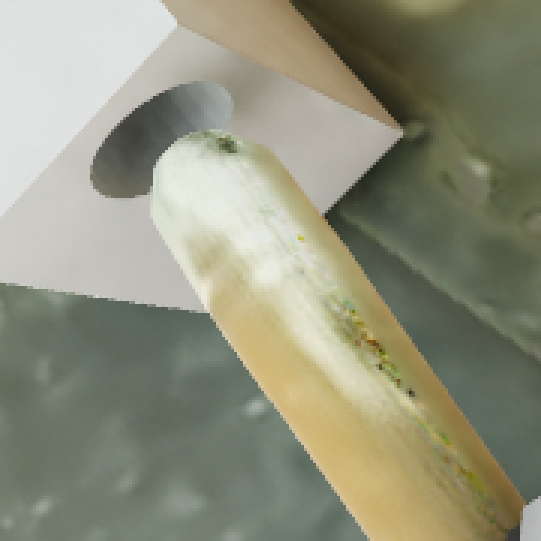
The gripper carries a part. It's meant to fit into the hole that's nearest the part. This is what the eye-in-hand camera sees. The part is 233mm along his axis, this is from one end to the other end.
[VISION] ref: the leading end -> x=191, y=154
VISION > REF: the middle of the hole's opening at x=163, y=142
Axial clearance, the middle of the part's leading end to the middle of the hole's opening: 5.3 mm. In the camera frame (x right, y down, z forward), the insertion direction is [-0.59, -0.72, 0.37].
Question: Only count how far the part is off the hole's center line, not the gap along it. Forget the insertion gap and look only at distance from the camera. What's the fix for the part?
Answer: Move it away from the camera.
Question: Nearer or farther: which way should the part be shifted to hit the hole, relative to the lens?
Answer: Farther
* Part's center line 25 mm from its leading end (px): x=289, y=295
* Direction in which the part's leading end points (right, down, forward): [-0.54, -0.75, 0.38]
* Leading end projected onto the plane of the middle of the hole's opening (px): x=169, y=128
